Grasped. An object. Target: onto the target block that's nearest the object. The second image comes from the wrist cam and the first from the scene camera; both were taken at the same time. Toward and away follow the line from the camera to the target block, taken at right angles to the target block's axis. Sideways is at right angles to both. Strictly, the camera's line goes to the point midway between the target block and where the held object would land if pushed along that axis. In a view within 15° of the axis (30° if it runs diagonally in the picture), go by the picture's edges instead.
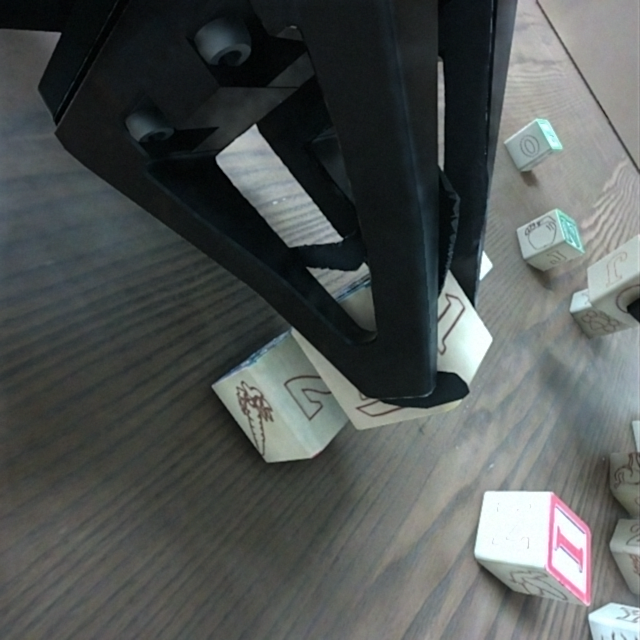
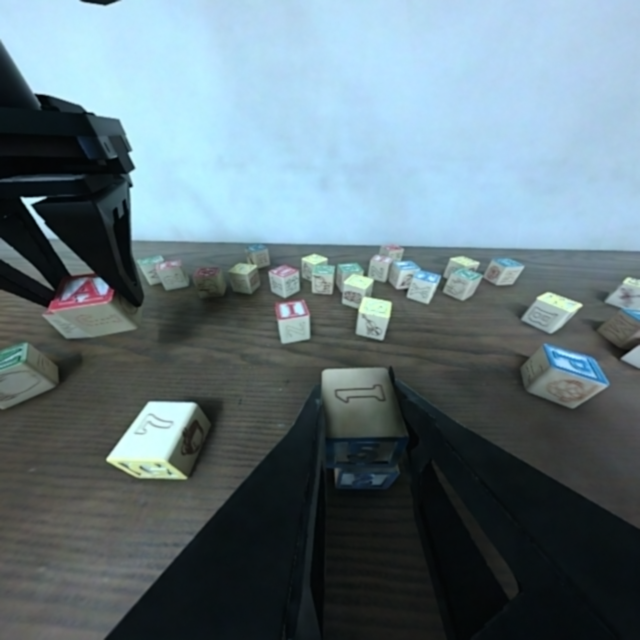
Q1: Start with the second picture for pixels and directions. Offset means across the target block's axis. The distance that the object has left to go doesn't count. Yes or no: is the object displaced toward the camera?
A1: Yes
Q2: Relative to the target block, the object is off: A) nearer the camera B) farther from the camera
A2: A
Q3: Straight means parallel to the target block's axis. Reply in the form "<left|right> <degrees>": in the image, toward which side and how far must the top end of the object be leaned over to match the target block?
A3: right 4.2
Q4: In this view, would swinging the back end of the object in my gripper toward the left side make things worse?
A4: Yes
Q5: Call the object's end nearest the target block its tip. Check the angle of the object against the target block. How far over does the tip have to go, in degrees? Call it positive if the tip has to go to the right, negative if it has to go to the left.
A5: -4.2°
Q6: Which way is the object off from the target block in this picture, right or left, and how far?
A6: Left, 4.8 mm
